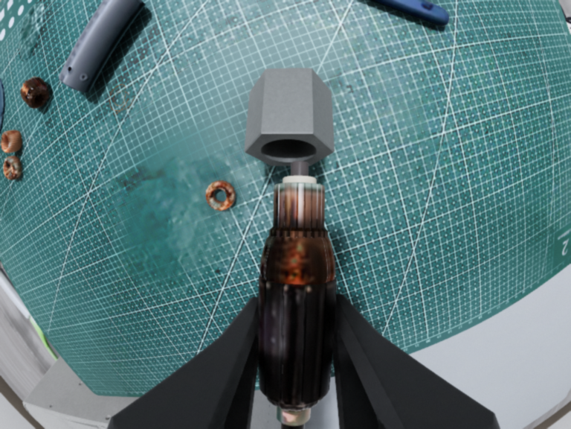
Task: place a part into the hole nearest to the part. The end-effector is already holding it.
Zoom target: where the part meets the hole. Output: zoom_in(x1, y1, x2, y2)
zoom_in(120, 30, 420, 330)
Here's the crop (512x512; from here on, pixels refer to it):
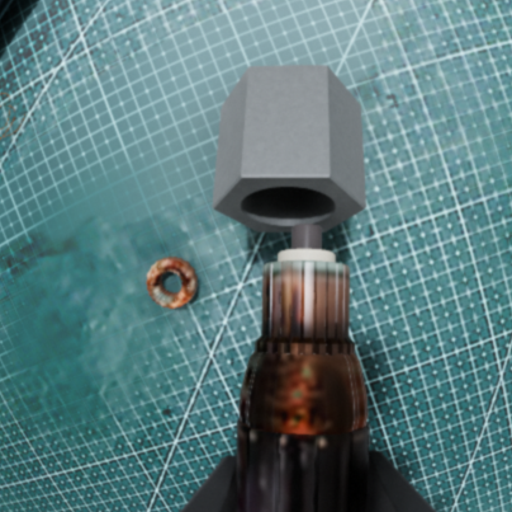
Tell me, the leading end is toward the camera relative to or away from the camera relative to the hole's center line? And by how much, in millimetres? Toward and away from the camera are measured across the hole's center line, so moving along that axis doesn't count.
away, 4.3 mm
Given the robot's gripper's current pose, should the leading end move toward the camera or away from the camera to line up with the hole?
toward
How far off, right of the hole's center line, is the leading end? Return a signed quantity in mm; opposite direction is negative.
4.1
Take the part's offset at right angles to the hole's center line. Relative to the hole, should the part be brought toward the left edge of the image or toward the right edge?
It should be brought toward the left edge.
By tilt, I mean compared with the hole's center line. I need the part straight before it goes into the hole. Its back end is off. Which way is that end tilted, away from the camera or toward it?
Away from the camera.
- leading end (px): [306, 226]
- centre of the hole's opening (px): [288, 208]
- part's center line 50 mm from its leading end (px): [303, 450]
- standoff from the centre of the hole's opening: 2.5 mm
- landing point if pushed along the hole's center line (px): [306, 216]
